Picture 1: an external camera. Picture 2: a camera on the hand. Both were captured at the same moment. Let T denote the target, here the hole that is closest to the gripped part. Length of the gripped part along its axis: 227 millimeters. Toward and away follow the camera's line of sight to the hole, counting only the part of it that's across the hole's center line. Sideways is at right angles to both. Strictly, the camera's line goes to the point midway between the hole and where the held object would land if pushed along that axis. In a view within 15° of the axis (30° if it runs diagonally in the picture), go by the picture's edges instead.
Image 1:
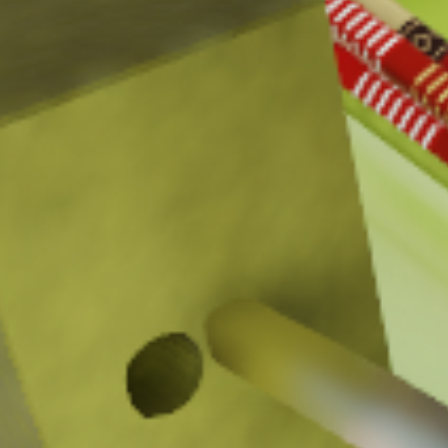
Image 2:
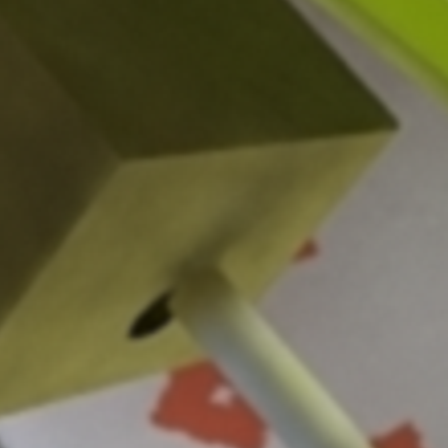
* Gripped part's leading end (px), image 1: [227, 327]
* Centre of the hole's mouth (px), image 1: [164, 375]
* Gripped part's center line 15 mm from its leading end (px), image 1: [336, 388]
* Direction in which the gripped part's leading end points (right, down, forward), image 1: [-0.67, -0.29, 0.69]
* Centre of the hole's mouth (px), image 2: [159, 313]
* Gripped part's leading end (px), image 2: [189, 283]
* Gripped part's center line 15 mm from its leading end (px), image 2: [290, 402]
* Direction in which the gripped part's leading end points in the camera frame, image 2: [-0.64, -0.72, 0.25]
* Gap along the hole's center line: 1.4 mm
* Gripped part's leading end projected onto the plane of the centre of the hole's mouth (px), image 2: [180, 273]
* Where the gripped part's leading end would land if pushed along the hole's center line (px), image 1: [218, 322]
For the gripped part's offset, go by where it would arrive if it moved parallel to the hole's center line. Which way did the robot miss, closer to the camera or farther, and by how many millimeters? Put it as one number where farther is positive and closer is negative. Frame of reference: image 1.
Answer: +2.0 mm
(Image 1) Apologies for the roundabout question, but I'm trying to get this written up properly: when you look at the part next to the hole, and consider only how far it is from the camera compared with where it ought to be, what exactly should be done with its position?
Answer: Move it closer to the camera
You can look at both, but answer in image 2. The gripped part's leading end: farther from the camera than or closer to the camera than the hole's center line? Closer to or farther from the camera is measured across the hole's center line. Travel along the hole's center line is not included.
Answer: Closer
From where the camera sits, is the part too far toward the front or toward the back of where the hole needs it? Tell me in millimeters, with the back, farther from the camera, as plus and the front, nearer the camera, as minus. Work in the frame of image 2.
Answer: -5.1 mm
